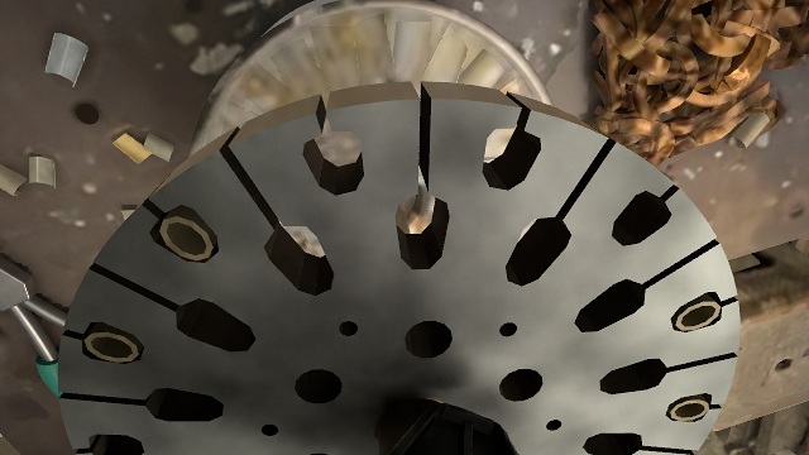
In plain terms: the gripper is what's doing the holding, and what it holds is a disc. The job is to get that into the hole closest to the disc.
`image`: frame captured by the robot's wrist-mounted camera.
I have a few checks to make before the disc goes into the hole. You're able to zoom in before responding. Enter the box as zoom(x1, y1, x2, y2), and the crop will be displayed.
zoom(270, 120, 450, 300)
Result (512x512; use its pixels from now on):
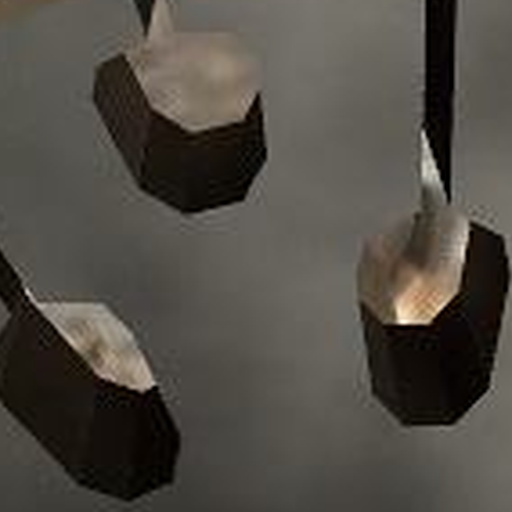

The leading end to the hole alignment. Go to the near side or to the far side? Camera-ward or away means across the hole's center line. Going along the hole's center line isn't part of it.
near side

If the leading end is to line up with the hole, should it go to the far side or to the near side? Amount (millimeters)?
5.4 mm to the near side

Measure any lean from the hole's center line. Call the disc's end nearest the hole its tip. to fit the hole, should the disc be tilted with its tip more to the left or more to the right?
left

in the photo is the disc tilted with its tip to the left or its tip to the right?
right

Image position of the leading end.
[335, 282]

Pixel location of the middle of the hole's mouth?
[331, 230]

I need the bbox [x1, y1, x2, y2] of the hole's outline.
[230, 134, 430, 320]

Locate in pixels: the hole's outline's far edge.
[359, 315]

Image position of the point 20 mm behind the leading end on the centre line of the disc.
[346, 361]

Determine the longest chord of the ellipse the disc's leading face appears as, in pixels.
106

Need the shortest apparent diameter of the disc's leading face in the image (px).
94

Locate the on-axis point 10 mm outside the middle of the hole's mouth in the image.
[342, 263]

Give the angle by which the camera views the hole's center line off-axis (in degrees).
24

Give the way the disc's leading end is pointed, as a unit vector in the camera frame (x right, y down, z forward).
[-0.09, -0.46, 0.88]

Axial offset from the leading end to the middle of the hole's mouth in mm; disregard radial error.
3.3 mm

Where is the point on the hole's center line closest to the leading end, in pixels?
[335, 241]

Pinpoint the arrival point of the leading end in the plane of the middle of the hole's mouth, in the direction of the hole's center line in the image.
[332, 271]

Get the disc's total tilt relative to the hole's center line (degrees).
4
